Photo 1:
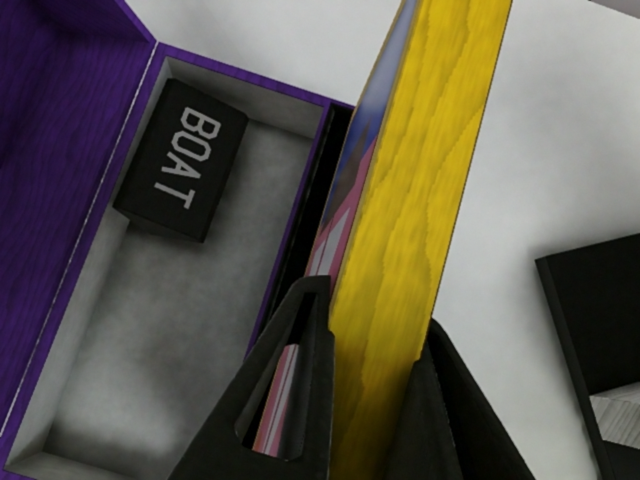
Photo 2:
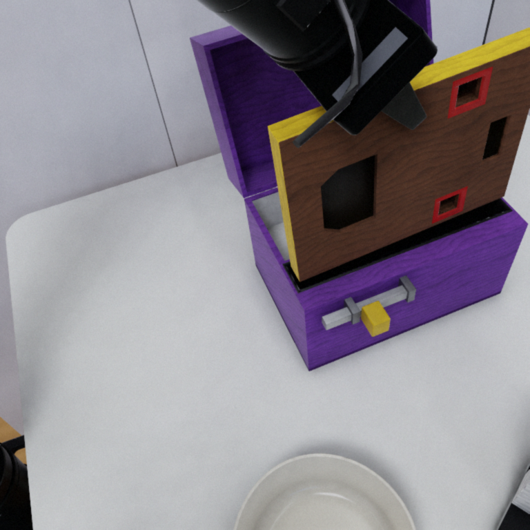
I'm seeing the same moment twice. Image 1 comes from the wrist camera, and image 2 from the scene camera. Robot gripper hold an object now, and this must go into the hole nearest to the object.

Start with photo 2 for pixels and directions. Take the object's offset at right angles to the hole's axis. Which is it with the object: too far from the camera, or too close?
Too close to the camera, 5.4 mm.

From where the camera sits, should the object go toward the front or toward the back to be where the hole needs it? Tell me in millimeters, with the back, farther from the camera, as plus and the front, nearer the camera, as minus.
+5.4 mm

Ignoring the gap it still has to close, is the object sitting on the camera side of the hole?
Yes

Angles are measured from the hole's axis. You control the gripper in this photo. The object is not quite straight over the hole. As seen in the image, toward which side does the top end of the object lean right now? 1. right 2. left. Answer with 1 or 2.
2

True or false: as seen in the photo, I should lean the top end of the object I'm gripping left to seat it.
False

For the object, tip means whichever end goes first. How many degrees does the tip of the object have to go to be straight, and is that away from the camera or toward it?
2°, toward the camera

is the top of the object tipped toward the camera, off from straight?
yes

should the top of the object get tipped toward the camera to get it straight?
no
